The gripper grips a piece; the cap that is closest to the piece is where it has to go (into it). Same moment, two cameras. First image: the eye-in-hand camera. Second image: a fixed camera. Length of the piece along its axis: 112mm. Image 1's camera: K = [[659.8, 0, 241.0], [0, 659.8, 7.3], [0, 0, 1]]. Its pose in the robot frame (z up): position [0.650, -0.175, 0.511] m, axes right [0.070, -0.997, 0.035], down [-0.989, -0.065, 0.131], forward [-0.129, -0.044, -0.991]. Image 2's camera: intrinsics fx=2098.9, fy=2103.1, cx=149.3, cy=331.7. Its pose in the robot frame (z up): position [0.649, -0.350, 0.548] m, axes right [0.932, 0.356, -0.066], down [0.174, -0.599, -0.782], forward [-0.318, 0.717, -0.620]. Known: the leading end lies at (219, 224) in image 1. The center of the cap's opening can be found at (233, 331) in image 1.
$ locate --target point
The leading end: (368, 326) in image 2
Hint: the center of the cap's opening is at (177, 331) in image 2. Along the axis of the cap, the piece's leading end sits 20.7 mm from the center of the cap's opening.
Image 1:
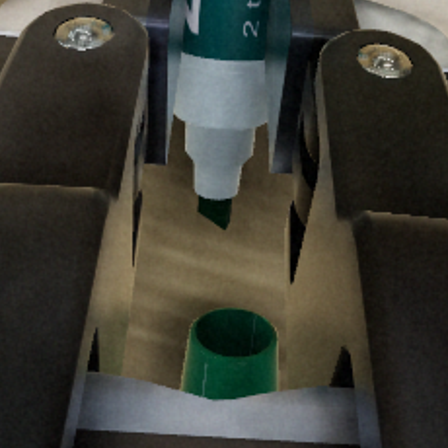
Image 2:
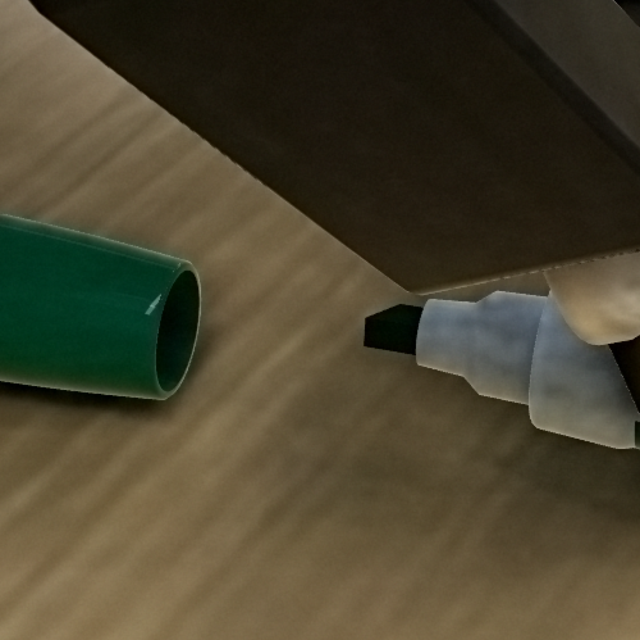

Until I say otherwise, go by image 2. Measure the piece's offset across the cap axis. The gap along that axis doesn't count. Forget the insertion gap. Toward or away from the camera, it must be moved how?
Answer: Toward the camera
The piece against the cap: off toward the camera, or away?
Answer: away
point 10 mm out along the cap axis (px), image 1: (237, 278)
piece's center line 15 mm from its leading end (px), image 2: (505, 349)
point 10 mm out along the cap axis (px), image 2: (263, 347)
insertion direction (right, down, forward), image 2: [-0.93, -0.18, 0.32]
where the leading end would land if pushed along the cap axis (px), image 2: (189, 293)
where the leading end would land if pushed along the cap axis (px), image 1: (211, 338)
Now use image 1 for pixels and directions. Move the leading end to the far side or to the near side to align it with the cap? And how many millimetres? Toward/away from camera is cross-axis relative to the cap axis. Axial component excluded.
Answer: 2 mm to the far side
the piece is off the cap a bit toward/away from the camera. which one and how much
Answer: toward, 2 mm
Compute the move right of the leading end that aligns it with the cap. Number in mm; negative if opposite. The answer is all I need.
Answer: 4
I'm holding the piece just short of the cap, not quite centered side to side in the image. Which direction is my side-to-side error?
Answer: Leftward.
